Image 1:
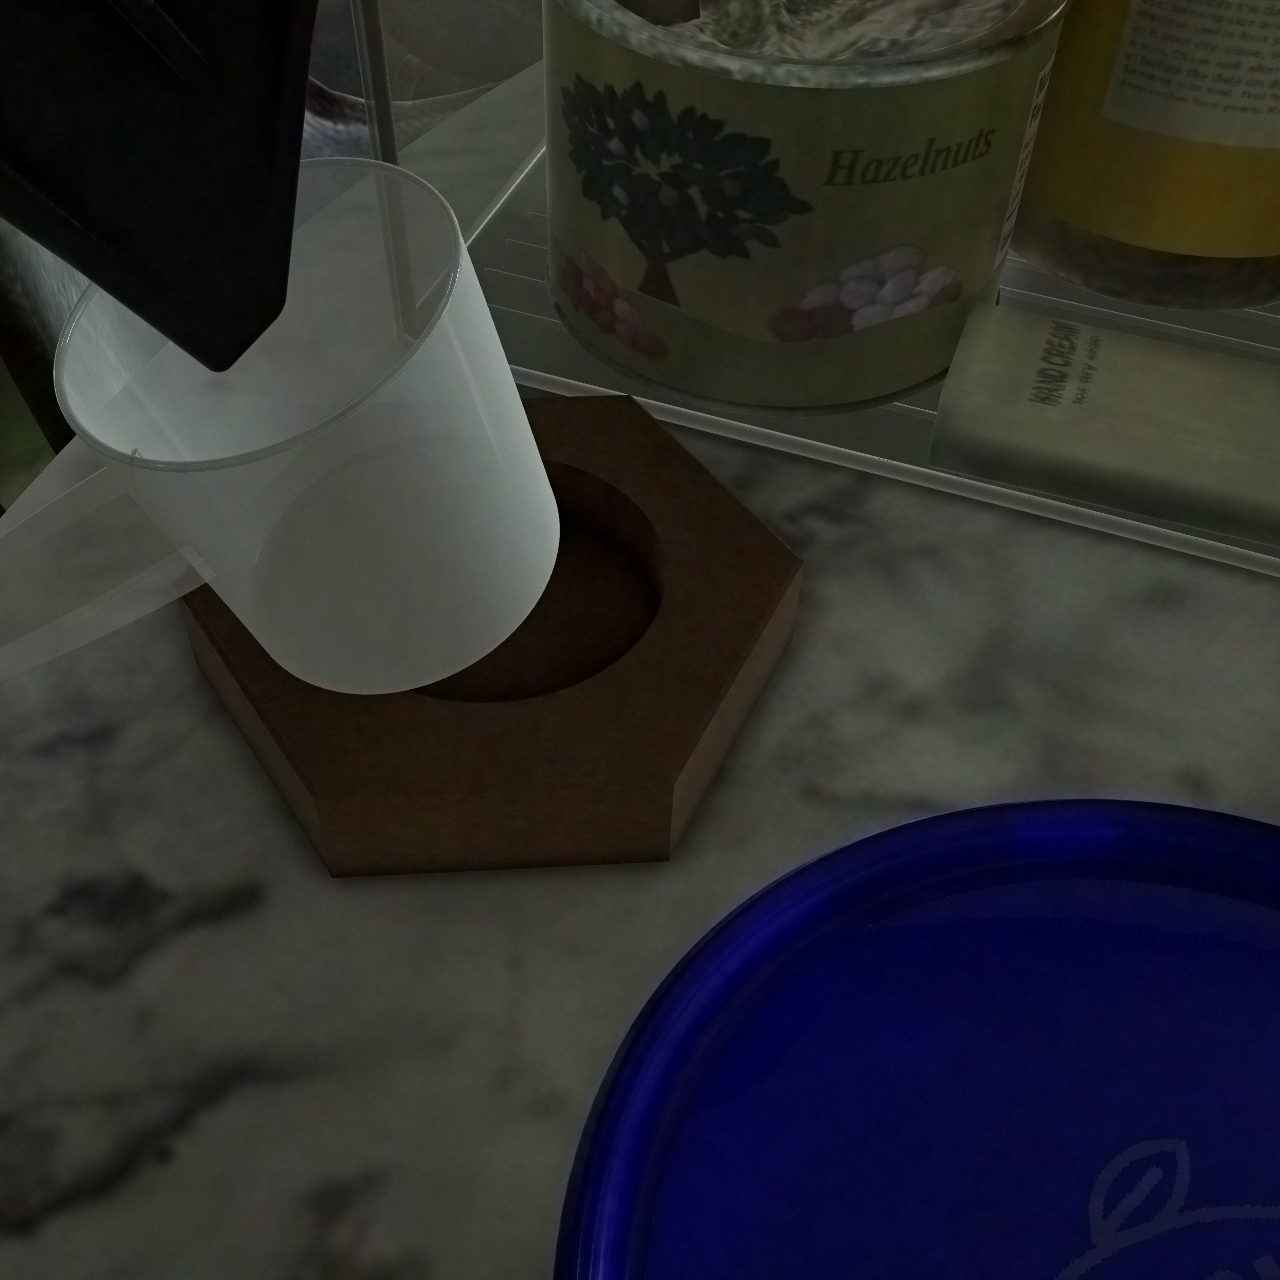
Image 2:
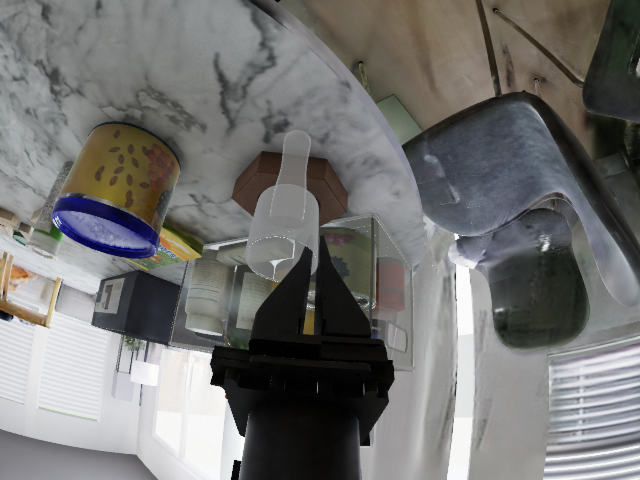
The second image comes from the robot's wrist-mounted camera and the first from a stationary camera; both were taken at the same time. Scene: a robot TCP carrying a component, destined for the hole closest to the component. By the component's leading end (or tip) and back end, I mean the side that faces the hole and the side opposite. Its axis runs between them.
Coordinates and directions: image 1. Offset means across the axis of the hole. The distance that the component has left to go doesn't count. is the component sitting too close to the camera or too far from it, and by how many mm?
too close to the camera, 5.5 mm
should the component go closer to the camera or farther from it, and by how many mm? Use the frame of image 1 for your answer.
farther from the camera, 5.5 mm
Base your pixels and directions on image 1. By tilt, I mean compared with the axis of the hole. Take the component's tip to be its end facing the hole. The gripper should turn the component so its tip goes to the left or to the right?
So the tip goes to the left.
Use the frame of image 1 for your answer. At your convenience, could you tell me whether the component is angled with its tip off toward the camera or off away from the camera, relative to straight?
Away
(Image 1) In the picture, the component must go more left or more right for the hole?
More right
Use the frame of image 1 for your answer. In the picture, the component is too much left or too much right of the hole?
Too much left
